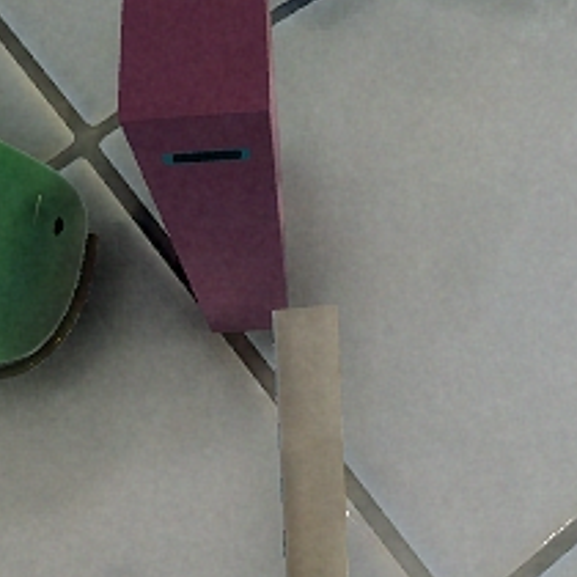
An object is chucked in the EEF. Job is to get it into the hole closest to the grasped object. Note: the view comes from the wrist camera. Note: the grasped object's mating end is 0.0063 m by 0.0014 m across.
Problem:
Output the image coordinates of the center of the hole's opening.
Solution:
[206, 156]
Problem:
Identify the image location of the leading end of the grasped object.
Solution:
[304, 306]
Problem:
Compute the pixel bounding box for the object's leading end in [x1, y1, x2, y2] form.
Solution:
[271, 305, 337, 308]
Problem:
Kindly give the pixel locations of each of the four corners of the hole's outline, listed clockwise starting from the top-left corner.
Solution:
[169, 154], [241, 149], [242, 158], [172, 163]
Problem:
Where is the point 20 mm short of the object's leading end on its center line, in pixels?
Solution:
[313, 509]
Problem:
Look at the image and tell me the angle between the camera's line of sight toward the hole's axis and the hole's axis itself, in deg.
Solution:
63°
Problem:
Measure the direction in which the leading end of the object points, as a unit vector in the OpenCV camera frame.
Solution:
[-0.05, -1.00, -0.08]
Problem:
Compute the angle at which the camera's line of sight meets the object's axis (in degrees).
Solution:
89°
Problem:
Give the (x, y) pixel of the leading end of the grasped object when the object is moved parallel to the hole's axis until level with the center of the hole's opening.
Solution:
[296, 171]
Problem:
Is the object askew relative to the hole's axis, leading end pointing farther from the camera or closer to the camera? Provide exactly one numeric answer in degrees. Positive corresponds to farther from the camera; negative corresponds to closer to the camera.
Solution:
-16
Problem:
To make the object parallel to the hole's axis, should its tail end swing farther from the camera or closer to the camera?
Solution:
closer
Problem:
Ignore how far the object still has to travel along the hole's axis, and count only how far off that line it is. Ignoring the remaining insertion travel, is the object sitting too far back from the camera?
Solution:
Yes.
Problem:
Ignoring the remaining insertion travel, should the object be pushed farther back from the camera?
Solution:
No.
